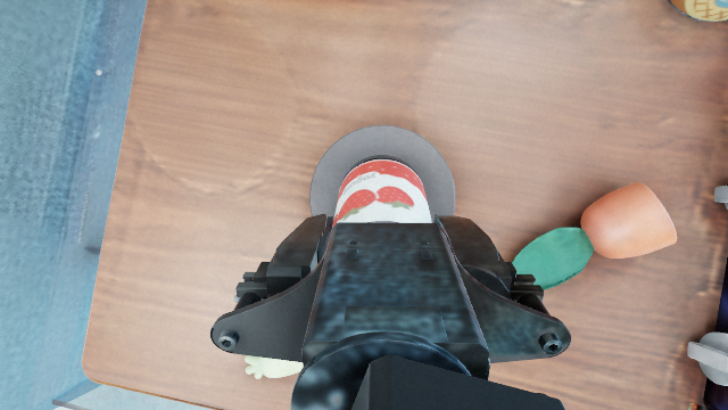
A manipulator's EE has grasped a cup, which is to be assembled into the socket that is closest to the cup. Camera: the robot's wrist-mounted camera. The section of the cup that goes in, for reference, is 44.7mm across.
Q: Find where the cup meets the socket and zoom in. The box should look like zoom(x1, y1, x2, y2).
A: zoom(300, 120, 440, 260)
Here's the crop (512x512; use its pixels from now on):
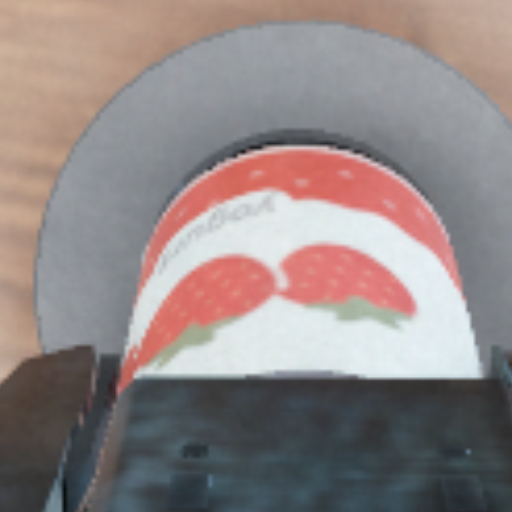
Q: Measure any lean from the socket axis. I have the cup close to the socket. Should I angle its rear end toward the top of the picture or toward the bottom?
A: Top
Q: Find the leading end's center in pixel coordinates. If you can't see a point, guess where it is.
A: [298, 287]
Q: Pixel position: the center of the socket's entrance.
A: [297, 287]
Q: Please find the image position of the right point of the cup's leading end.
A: [455, 285]
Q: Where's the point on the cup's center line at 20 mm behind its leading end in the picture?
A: [299, 360]
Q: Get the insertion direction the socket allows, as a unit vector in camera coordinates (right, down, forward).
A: [0.06, -0.01, 1.00]
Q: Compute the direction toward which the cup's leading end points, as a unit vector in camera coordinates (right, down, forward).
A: [0.03, -0.49, 0.87]
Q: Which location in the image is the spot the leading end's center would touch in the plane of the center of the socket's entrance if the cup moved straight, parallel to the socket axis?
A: [299, 287]
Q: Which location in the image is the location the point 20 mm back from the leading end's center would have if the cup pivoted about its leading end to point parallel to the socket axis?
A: [296, 286]
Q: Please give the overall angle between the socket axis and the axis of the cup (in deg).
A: 29 deg
